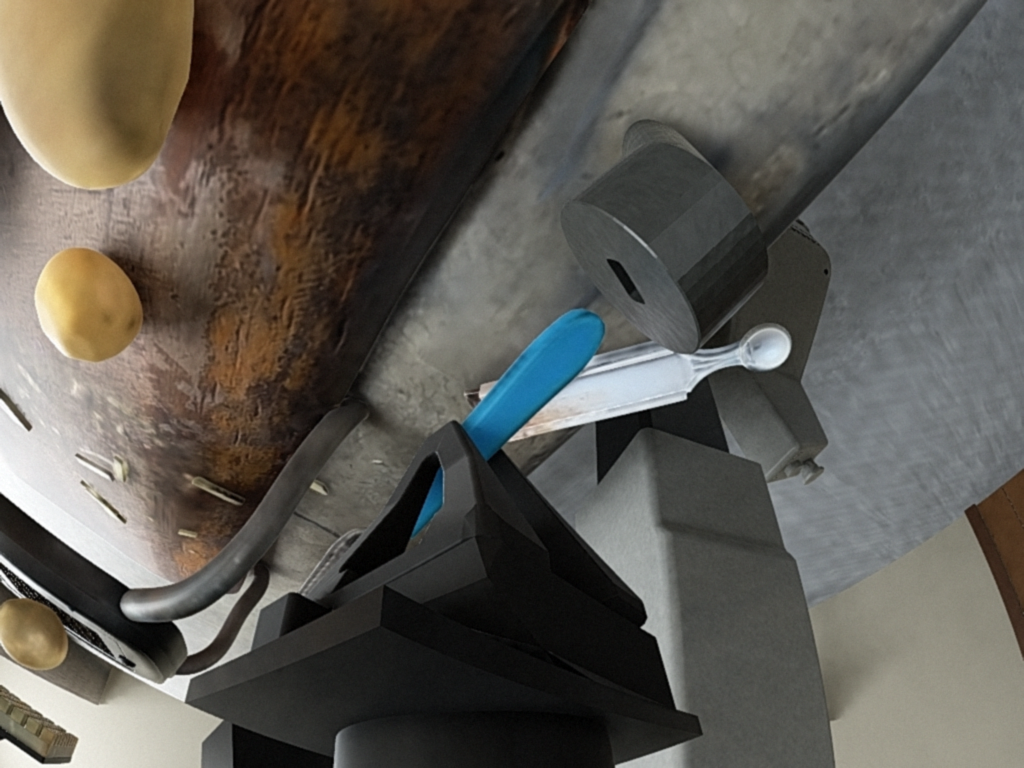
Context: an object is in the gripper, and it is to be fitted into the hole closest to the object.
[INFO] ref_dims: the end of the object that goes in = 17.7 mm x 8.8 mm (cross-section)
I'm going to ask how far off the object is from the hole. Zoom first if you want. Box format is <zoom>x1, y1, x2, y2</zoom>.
<zoom>400, 190, 700, 490</zoom>
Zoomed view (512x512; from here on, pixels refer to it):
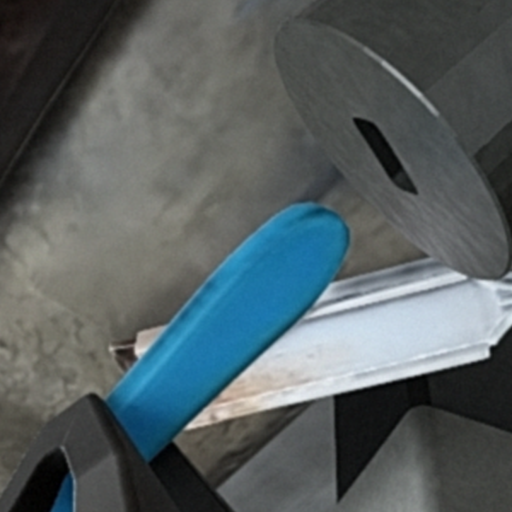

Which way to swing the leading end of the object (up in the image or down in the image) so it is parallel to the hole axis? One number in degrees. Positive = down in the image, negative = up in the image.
5

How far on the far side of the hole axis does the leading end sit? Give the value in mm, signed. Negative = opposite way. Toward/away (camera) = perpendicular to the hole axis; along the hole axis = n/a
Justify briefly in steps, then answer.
Leading end at (334, 213), hole at (385, 156)
Gap along the axis ≈ 13.0 mm
Pushed straight in, it lands at (381, 172)
Its miss has a component of 13.8 px away from the camera
Scale that way ≈ 1.59 px/mm
Offset = 13.8 / 1.59 = 8.7 mm
So: 8.7

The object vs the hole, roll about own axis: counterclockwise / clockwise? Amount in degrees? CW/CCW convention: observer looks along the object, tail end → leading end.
1° counterclockwise
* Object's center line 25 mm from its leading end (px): (248, 305)
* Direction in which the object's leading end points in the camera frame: [0.69, -0.73, 0.02]
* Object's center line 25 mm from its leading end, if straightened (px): (240, 298)
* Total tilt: 5°
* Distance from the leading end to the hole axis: 8.8 mm
